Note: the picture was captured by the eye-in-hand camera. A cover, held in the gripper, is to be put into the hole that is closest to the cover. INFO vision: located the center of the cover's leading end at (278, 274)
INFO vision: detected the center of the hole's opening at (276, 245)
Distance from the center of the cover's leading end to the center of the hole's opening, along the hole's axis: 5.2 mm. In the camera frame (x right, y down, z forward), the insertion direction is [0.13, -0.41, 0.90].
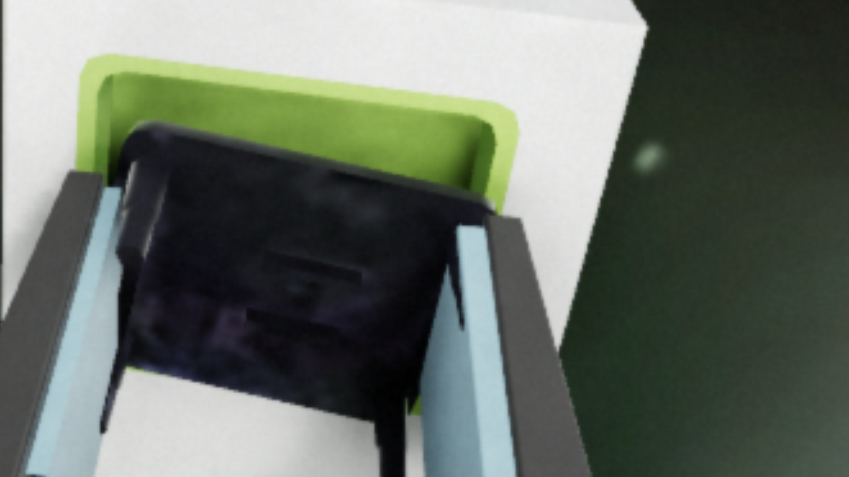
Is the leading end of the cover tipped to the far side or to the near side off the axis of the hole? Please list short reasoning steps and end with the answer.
Leading end at (278, 274)
10 mm back along its center line: (274, 333)
If it were straight, that would be at (273, 324)
The difference has a component of 9.5 px to the far side
At about 6.89 px/mm, that's 9.5 / 6.89 = 1.4 mm
Its tail end leans asin(1.4 / 10) = 8° that way, so its leading end points to the near side
Answer: Near side
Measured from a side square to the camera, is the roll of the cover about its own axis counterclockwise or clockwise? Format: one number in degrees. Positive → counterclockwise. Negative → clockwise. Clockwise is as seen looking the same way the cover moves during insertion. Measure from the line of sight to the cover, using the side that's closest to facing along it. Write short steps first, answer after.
Across its leading end, its midline runs from (105, 235) to (450, 313)
Square to the camera, that would run from (103, 259) to (457, 289)
So it's rolled about 10° clockwise
Answer: -10
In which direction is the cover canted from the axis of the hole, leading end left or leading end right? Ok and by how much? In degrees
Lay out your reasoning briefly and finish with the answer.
Leading end at (278, 274)
10 mm back along its center line: (274, 333)
If it were straight, that would be at (273, 324)
The difference has a component of 2.0 px right
At about 8.57 px/mm, that's 2.0 / 8.57 = 0.2 mm
Its tail end leans asin(0.2 / 10) = 1° that way, so its leading end points left
Answer: 1° left
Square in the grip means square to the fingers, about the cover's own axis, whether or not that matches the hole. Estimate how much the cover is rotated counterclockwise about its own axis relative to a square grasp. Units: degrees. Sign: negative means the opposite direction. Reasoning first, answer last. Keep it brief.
Across its leading end, its midline runs from (105, 235) to (450, 313)
Square in the fingers, that would run from (103, 255) to (457, 293)
So it's rolled about 9° clockwise
Answer: -9
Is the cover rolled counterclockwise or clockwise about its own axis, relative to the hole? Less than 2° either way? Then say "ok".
Clockwise
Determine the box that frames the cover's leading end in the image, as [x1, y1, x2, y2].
[84, 110, 504, 413]
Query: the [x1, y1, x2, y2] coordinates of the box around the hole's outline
[84, 67, 502, 405]
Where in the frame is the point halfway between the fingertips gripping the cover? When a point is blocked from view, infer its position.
(280, 287)
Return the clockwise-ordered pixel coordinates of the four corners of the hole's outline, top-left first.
(97, 67), (502, 119), (439, 405), (84, 352)
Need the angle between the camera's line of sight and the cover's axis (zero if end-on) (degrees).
43
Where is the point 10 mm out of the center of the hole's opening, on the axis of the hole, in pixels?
(271, 291)
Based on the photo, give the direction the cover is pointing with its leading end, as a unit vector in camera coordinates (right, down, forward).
[0.11, -0.54, 0.84]
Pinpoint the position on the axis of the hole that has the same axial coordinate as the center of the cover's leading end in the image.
(274, 268)
